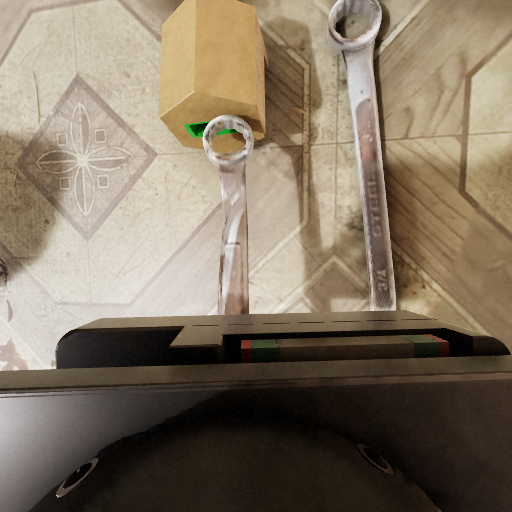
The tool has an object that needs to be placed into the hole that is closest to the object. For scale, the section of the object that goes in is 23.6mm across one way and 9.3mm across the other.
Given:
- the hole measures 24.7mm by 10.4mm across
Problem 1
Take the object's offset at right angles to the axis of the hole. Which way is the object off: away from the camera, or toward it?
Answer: toward
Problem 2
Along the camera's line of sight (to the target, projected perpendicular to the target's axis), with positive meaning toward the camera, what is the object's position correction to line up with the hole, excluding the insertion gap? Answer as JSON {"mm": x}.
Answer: {"mm": -10}
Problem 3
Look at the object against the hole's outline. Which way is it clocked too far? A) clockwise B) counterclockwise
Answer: A
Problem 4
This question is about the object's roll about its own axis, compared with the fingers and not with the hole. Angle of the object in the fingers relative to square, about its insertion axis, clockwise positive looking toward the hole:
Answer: -3.3°
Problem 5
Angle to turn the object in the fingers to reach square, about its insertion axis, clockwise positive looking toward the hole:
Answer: +3.3°
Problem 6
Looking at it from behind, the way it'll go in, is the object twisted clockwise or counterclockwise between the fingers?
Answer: counterclockwise
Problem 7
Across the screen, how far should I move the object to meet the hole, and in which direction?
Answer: 7 mm to the left
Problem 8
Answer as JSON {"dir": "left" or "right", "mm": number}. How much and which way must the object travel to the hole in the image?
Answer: {"dir": "left", "mm": 7}
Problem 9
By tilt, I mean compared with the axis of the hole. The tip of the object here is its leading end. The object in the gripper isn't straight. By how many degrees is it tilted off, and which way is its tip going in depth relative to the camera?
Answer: 3.9°, tip toward the camera
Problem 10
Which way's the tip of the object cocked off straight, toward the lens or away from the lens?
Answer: Toward
